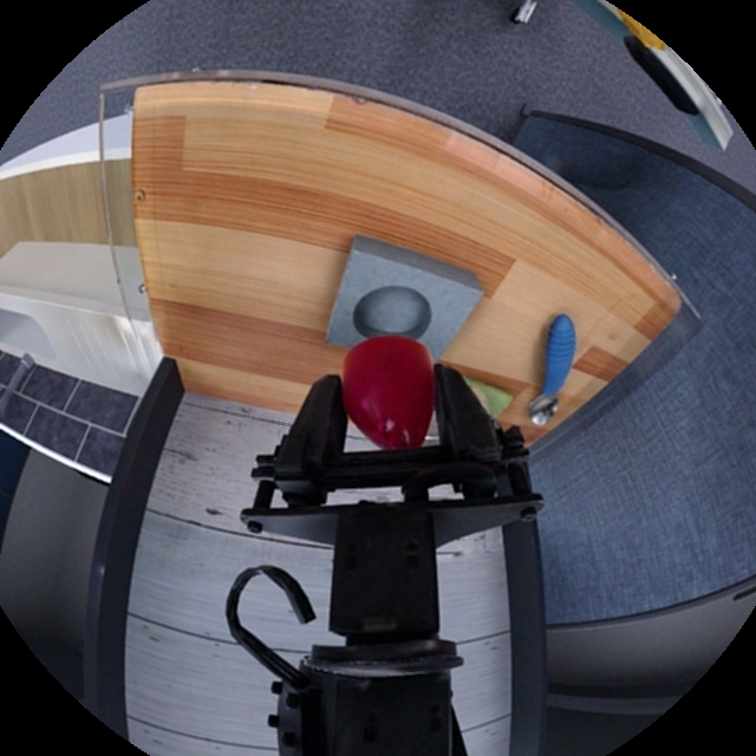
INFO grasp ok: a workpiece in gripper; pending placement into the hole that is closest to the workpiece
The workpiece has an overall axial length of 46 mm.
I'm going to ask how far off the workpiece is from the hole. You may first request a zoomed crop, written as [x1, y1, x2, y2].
[270, 260, 500, 490]
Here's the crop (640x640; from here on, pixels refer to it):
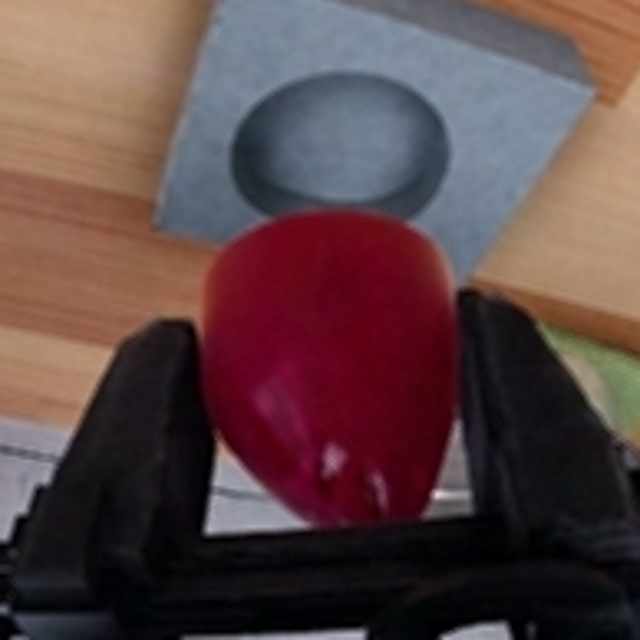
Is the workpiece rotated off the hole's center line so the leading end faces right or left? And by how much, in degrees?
1 degree left
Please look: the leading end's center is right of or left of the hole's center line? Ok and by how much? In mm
3.2 mm left
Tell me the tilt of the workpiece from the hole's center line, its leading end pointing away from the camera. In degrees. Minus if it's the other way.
-3
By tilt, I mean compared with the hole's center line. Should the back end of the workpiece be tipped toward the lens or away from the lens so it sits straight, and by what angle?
Toward the lens, 3°
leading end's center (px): (327, 295)
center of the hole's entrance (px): (340, 162)
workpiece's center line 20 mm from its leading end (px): (331, 396)
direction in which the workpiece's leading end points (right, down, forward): [-0.02, -0.80, 0.59]
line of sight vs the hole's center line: 40 degrees
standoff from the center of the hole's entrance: 34.2 mm
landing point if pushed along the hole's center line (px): (324, 165)
